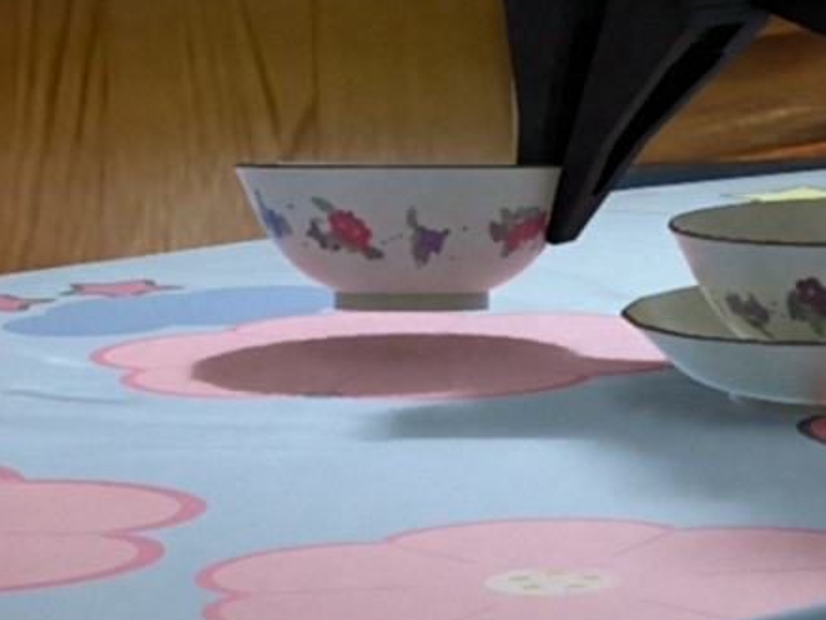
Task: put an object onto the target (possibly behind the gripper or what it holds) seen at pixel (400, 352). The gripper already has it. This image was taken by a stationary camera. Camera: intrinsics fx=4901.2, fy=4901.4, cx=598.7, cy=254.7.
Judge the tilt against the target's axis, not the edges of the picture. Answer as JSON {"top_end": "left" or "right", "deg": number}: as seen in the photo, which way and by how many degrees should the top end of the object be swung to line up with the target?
{"top_end": "left", "deg": 2}

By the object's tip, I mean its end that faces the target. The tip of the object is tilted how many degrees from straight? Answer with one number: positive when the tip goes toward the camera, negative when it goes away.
+6°

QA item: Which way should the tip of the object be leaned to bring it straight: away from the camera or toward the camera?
The tip should be leaned 6° away from the camera.

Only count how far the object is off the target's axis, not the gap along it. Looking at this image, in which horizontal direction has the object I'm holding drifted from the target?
To the right.
